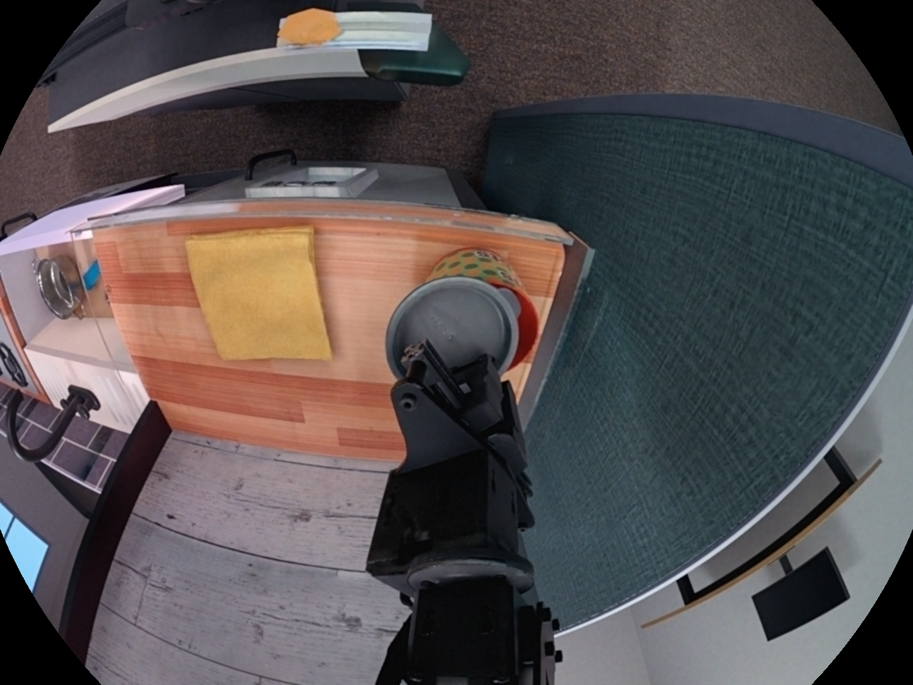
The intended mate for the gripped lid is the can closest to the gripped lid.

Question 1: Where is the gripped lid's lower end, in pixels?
[451, 338]
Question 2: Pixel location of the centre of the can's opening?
[482, 334]
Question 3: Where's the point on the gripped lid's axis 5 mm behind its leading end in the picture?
[453, 342]
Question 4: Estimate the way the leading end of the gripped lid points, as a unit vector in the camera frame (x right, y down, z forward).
[-0.23, -0.40, 0.89]
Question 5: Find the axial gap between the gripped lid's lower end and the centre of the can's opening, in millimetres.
12.6
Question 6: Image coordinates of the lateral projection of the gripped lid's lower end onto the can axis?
[485, 348]
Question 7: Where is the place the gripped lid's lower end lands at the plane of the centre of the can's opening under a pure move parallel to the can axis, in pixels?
[450, 325]
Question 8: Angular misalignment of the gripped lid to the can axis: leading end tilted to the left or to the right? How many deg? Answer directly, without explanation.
11 degrees left
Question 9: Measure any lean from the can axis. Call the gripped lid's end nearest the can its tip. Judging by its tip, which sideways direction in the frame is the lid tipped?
Left
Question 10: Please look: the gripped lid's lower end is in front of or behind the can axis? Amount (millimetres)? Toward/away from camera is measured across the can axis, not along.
9.6 mm in front
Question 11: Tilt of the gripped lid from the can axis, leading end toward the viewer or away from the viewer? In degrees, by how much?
9 degrees away
